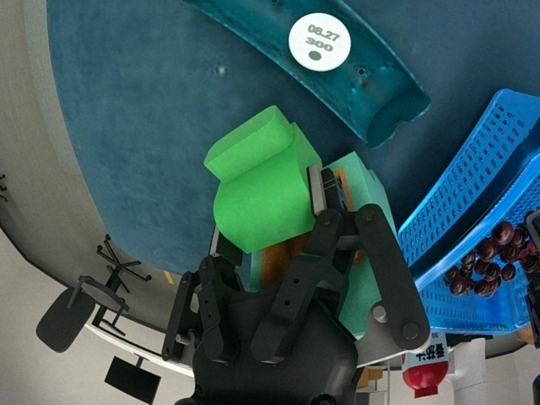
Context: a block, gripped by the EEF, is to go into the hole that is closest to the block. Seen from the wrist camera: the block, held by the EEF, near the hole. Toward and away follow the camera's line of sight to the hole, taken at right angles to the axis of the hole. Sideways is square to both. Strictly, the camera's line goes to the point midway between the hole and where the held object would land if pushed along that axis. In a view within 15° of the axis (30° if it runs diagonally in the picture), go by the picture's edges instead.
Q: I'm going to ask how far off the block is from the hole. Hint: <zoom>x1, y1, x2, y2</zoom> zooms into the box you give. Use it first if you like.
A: <zoom>190, 80, 440, 330</zoom>
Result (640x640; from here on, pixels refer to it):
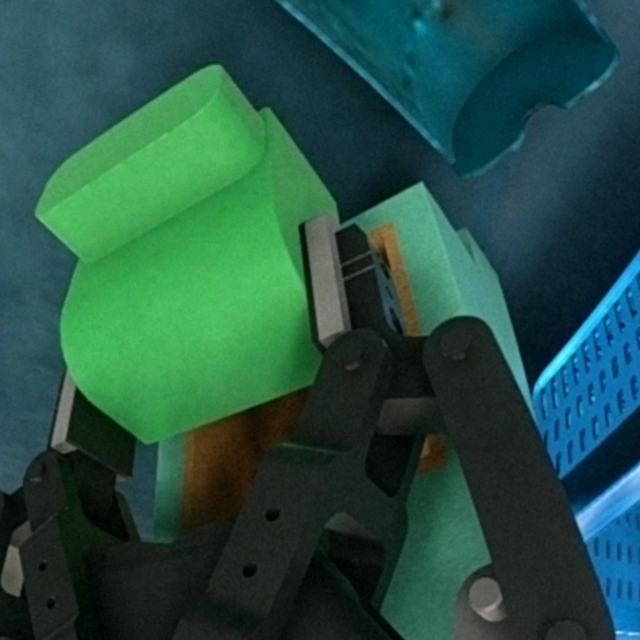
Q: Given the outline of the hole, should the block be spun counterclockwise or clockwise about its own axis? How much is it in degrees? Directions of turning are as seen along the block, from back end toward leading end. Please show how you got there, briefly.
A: Across its leading end, its midline runs from (158, 356) to (347, 271)
Matched to the hole, that would run from (158, 354) to (348, 273)
So it's rolled about 1° counterclockwise
Final answer: clockwise, 1 degree
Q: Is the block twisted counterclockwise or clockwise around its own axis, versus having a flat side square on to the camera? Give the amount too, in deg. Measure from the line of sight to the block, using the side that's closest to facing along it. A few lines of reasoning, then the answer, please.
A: Across its leading end, its midline runs from (158, 356) to (347, 271)
Square to the camera, that would run from (163, 393) to (328, 240)
So it's rolled about 29° clockwise
Final answer: clockwise, 29 degrees
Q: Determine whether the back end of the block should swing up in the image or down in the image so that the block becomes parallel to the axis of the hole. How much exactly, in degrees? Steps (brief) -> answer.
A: Leading end at (246, 317)
50 mm back along its center line: (129, 190)
If it were straight, that would be at (115, 209)
The difference has a component of 23.4 px up in the image
At about 4.27 px/mm, that's 23.4 / 4.27 = 5.5 mm
Its back end leans asin(5.5 / 50) = 6° that way, so its leading end points down in the image
Final answer: down, 6 degrees
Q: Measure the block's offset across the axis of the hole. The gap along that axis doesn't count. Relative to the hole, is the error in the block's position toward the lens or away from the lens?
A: Away from the lens
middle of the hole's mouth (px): (291, 380)
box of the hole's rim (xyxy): [191, 235, 429, 528]
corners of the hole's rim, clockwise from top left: (198, 329), (382, 235), (429, 454), (191, 528)
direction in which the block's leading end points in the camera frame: [0.58, 0.60, 0.55]
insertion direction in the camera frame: [0.64, 0.50, 0.58]
